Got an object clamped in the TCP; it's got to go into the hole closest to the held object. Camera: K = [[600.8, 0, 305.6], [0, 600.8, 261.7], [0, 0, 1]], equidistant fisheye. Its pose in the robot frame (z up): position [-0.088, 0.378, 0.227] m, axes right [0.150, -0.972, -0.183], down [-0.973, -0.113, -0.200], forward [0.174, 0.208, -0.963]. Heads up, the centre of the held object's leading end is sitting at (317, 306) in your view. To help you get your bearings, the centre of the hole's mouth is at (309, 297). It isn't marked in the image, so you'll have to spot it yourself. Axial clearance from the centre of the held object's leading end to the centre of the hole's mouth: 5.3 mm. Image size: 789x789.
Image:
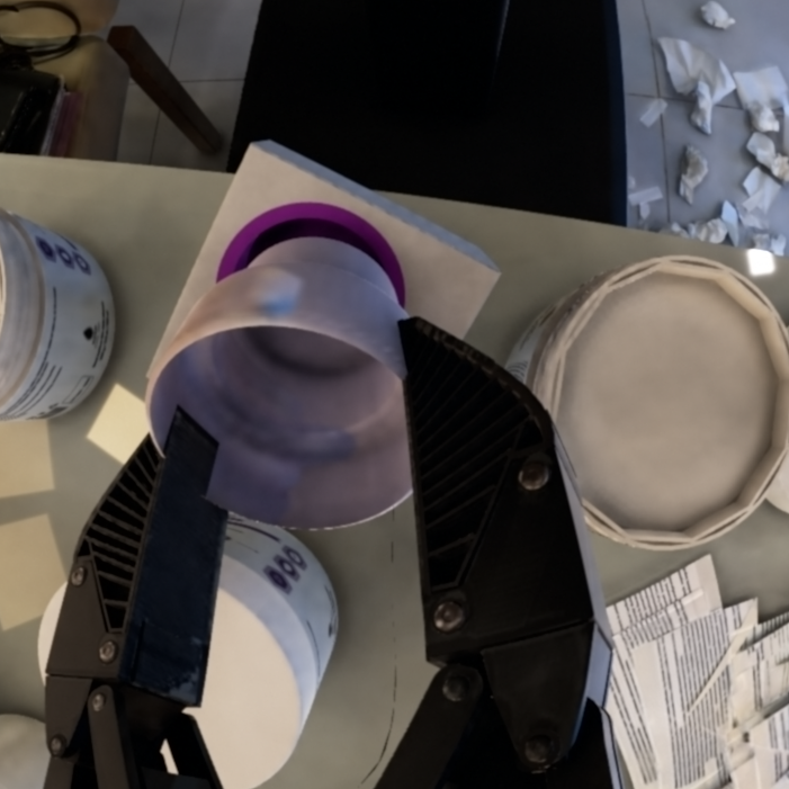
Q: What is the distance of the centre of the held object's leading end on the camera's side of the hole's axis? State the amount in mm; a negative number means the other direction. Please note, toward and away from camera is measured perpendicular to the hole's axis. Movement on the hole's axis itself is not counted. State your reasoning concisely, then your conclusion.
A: Leading end at (317, 306), hole at (309, 297)
Gap along the axis ≈ 5.3 mm
Pushed straight in, it lands at (319, 301)
Its miss has a component of 0.7 px away from the camera
Scale that way ≈ 3.22 px/mm
Offset = 0.7 / 3.22 = 0.2 mm
Answer: -0.2

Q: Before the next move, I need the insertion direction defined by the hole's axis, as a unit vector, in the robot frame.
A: [0.40, 0.14, -0.91]

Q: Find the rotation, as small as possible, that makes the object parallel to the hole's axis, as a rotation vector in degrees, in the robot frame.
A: [1, 15, 3]

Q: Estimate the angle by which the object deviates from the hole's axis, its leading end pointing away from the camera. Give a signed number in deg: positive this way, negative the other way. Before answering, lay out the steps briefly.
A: If it were straight, the object would be seen about 18° from end-on
It's seen about 33° from end-on
Its tail end leans 33 - 18 = 15° away from the camera, so its leading end points toward the camera
Answer: -15

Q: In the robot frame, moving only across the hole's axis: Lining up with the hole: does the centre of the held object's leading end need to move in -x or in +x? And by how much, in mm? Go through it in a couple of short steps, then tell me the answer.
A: Move right ≈ -3.1 mm, along [-0.13, -0.97, -0.20]
Move away from the camera ≈ -0.2 mm, along [-0.91, 0.20, -0.37]
x: -3.1 × -0.13 + -0.2 × -0.91 = 0.6 mm
Answer: +x, 0.6 mm

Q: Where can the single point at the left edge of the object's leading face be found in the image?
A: (242, 285)

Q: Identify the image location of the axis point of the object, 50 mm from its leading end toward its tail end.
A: (289, 424)

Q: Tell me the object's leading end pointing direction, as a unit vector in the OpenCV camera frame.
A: [0.14, -0.46, 0.88]

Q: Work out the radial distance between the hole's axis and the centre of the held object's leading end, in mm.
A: 3.2 mm
